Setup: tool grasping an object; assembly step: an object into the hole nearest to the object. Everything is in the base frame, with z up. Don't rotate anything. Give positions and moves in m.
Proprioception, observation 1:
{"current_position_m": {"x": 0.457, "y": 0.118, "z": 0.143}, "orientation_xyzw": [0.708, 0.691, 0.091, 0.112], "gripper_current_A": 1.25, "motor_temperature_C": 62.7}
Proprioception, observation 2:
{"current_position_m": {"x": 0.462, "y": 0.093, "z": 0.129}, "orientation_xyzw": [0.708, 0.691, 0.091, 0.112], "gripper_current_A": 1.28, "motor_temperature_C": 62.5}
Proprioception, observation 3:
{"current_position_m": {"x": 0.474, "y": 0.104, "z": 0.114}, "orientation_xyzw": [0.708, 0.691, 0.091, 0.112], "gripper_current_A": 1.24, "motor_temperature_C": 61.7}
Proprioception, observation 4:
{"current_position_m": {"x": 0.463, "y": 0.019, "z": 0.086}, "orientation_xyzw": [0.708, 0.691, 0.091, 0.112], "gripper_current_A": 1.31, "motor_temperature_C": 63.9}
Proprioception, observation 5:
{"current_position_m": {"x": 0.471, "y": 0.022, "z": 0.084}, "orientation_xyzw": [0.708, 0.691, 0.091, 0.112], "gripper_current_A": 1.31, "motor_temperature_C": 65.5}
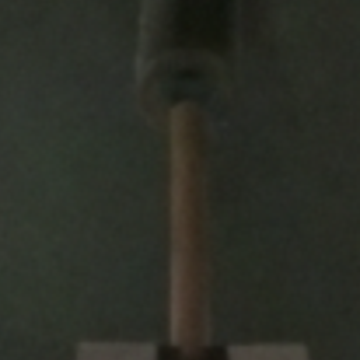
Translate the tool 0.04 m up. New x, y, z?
{"x": 0.471, "y": 0.022, "z": 0.124}
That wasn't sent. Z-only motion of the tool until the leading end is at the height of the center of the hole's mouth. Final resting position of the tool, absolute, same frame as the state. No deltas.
{"x": 0.471, "y": 0.022, "z": 0.081}
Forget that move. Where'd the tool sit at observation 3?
{"x": 0.474, "y": 0.104, "z": 0.114}
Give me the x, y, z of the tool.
{"x": 0.471, "y": 0.022, "z": 0.084}
